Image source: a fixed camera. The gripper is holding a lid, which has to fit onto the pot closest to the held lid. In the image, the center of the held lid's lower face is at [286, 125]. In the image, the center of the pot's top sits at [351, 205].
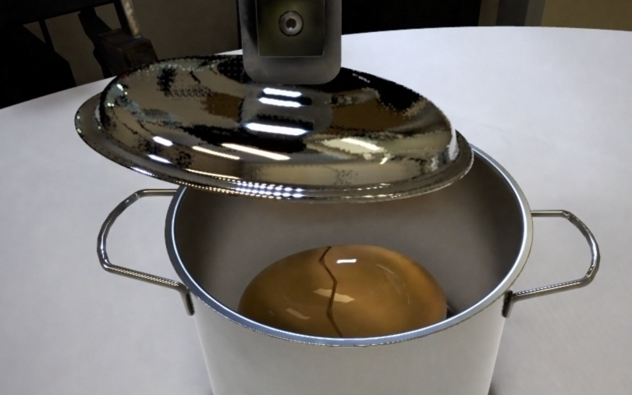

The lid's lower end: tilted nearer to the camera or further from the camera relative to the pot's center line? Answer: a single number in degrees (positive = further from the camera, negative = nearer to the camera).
-13.6
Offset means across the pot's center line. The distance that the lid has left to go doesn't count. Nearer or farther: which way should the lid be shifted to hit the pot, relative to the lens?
Nearer
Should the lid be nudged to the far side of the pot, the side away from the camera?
No
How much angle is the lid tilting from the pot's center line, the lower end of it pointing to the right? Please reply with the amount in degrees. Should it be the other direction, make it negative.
-7.8
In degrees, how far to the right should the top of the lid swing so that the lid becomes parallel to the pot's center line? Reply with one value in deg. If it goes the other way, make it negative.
-7.8
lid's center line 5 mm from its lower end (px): [287, 105]
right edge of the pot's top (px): [527, 198]
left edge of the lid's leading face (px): [84, 104]
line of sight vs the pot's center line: 52.3°
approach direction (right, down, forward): [-0.03, 0.77, 0.64]
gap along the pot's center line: 19.1 mm
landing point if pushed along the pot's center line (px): [291, 186]
